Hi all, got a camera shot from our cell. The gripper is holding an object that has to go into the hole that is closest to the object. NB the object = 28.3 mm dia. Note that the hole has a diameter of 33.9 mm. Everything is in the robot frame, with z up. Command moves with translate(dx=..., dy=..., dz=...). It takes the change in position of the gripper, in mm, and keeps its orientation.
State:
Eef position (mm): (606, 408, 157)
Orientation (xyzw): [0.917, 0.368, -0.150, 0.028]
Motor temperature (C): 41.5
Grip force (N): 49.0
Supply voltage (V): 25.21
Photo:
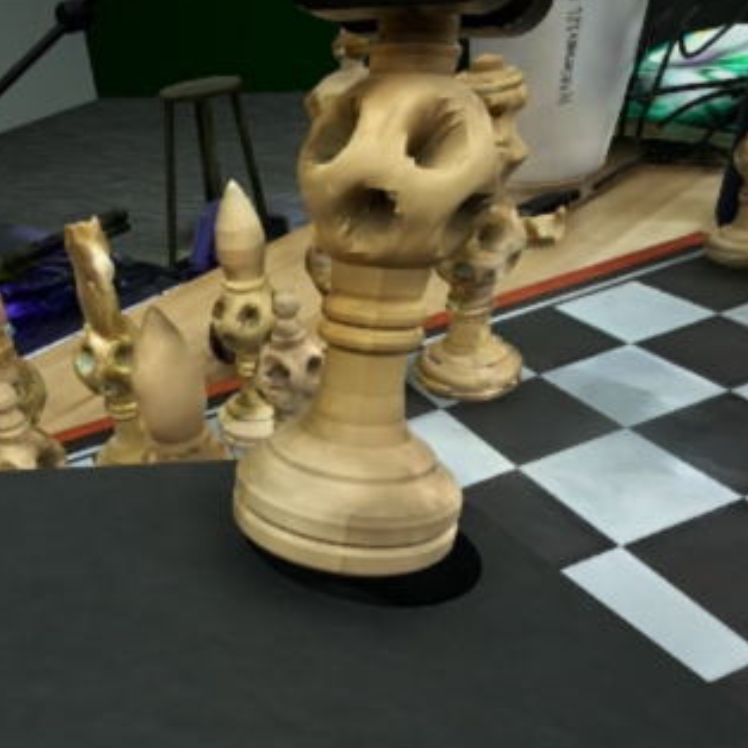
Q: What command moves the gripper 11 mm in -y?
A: translate(dx=0, dy=-11, dz=0)
